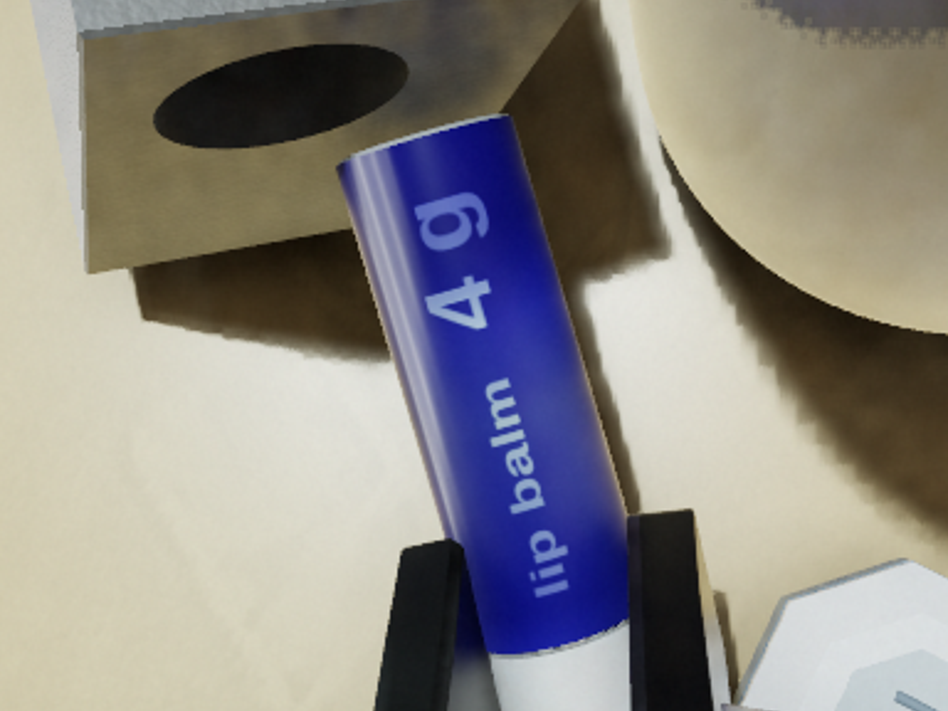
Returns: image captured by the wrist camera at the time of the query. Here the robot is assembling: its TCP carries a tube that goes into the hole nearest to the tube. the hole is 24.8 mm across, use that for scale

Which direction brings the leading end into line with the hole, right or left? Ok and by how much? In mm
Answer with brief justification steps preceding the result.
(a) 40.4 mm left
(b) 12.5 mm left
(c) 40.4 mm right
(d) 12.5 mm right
Leading end at (422, 137), hole at (283, 100)
Gap along the axis ≈ 3.9 mm
Pushed straight in, it lands at (413, 102)
Its miss has a component of 125.3 px right
Scale that way ≈ 10.0 px/mm
Offset = 125.3 / 10.0 = 12.5 mm
Answer: b
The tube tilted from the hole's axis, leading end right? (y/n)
No
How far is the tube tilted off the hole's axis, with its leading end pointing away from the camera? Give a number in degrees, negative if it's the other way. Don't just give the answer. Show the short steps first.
If it were straight, the tube would be seen about 72° from end-on
It's seen about 86° from end-on
Its rear end leans 86 - 72 = 14° away from the camera, so its leading end points towards the camera
Answer: -14
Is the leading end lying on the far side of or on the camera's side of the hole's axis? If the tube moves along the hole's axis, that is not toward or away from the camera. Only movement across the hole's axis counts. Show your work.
Leading end at (422, 137), hole at (283, 100)
Gap along the axis ≈ 3.9 mm
Pushed straight in, it lands at (413, 102)
Its miss has a component of 32.7 px away from the camera
Scale that way ≈ 3.41 px/mm
Offset = 32.7 / 3.41 = 9.6 mm
Answer: Far side
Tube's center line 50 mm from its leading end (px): (557, 597)
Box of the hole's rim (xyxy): [153, 43, 408, 149]
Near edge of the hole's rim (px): (264, 52)
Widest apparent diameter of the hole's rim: 259 px
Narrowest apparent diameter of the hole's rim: 92 px
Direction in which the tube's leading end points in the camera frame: [-0.28, -0.96, -0.03]
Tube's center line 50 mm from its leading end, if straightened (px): (549, 620)
